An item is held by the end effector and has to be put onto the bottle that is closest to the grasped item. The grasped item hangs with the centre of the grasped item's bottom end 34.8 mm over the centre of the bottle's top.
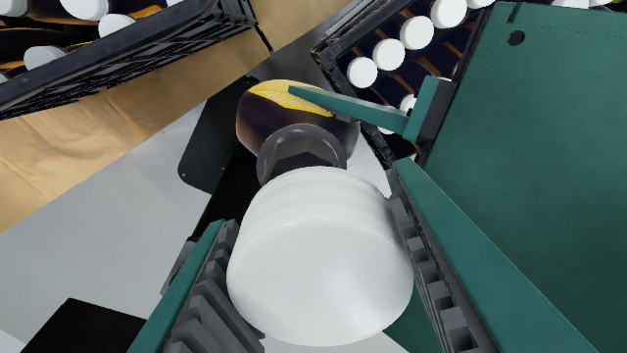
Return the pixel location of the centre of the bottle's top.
(303, 188)
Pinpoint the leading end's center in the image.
(319, 230)
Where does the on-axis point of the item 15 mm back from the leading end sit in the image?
(319, 278)
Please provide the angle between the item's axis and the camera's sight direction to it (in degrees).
40°
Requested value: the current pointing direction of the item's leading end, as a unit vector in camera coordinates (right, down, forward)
[0.02, -0.48, 0.88]
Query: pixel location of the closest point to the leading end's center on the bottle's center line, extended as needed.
(309, 250)
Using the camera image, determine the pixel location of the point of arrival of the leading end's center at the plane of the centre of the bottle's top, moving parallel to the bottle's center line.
(309, 173)
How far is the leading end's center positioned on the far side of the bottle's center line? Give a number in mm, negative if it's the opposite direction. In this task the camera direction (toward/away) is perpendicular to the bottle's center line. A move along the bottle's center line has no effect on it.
-5.7
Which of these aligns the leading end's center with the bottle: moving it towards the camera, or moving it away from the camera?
away
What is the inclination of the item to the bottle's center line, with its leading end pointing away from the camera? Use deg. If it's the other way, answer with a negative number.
-2
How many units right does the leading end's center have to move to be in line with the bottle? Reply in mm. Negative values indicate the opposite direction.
-3.1
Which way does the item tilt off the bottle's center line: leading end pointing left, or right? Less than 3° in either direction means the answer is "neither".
right
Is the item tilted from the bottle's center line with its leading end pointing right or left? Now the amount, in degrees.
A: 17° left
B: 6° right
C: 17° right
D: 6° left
B
